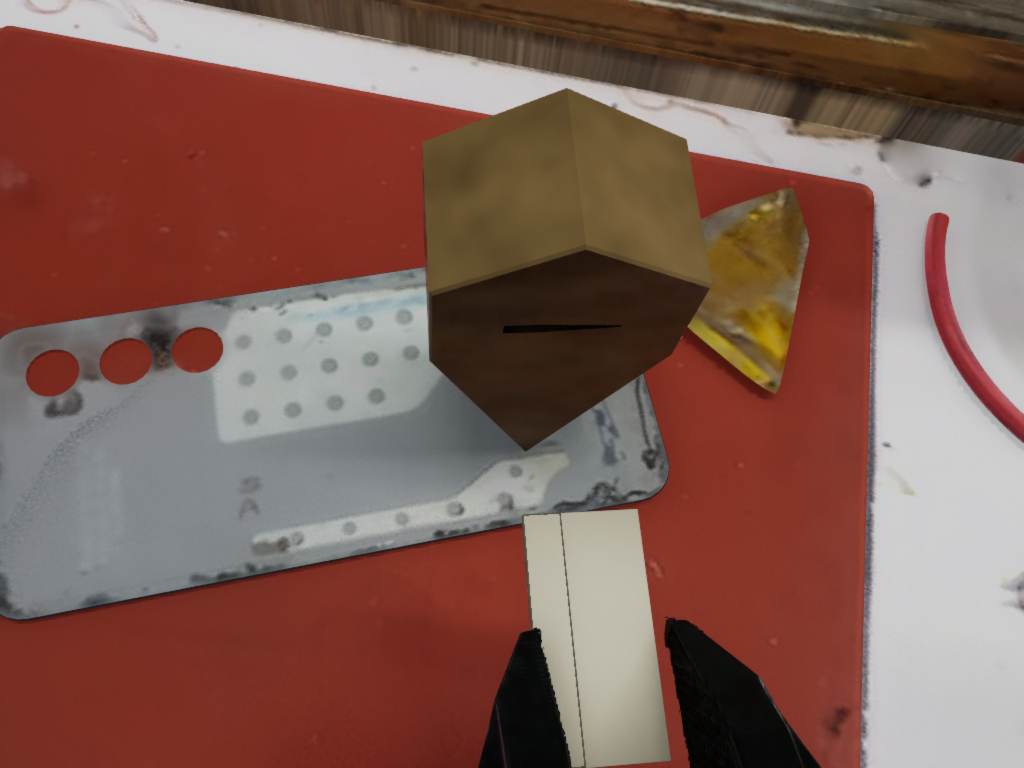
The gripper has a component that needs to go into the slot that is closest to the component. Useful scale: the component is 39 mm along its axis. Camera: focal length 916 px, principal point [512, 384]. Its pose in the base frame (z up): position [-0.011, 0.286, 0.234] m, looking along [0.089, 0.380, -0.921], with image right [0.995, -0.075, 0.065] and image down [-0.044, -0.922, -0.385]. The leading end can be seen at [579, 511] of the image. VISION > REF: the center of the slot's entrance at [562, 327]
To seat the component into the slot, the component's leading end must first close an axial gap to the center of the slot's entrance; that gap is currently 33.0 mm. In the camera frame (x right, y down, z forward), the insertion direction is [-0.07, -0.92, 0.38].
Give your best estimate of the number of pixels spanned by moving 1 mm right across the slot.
5.6

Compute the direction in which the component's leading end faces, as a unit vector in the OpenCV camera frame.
[-0.08, -0.92, 0.39]

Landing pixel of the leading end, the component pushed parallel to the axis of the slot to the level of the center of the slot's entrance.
[560, 332]

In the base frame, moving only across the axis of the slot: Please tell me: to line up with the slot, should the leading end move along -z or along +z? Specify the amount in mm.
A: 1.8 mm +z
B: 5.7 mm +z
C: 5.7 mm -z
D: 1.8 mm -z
A

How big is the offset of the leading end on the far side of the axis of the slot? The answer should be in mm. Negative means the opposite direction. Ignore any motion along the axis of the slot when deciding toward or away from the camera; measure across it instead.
1.7

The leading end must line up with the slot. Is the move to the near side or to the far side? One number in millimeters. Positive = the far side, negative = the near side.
-1.7

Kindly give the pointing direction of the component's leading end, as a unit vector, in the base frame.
[0.00, 1.00, -0.01]

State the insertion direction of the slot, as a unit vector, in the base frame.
[0.00, 1.00, 0.00]

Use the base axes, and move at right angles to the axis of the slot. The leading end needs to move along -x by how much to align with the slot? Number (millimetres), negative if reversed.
-0.1

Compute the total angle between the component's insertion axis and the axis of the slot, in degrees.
0.4°
